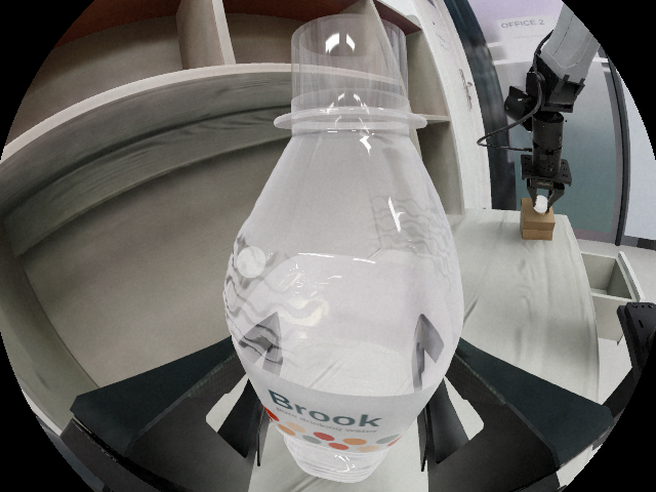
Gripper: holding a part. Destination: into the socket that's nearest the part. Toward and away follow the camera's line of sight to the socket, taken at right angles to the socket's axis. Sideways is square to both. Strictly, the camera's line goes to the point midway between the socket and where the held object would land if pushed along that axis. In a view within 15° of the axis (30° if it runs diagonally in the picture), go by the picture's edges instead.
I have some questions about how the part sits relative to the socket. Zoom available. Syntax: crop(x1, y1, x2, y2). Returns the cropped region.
crop(480, 150, 590, 260)
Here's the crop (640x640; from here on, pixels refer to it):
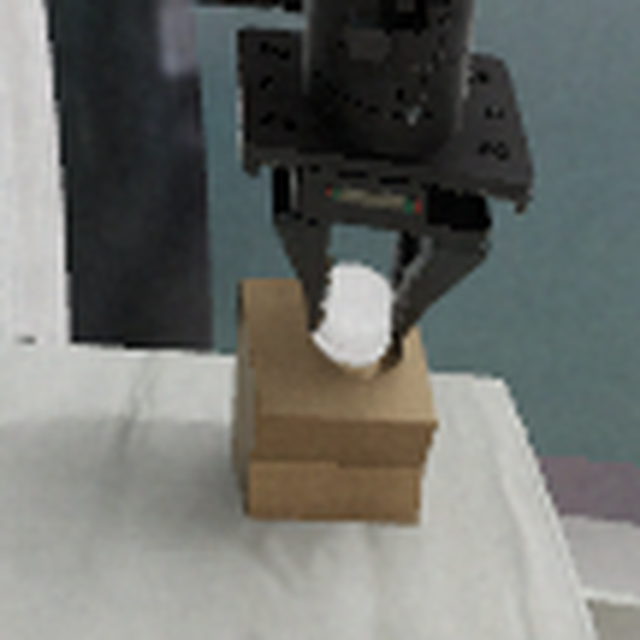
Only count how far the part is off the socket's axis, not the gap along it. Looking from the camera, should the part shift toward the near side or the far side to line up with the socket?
Far side
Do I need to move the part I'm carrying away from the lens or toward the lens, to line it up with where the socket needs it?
I need to move it away from the lens.
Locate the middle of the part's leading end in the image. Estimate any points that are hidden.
(349, 332)
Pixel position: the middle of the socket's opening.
(360, 340)
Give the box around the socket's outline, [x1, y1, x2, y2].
[319, 306, 402, 376]
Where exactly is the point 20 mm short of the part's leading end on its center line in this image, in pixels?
(356, 293)
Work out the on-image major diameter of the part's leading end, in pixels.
81 px
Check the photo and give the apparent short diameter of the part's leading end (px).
61 px
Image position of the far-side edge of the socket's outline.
(366, 308)
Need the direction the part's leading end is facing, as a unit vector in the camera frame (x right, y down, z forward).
[0.49, 0.58, 0.65]
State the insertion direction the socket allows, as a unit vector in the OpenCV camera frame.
[0.49, 0.58, 0.65]
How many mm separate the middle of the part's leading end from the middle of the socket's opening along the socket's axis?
Unclear at this size: about 0 to 40 mm. A closer look would help.
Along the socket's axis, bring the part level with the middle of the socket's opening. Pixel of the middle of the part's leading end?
(345, 355)
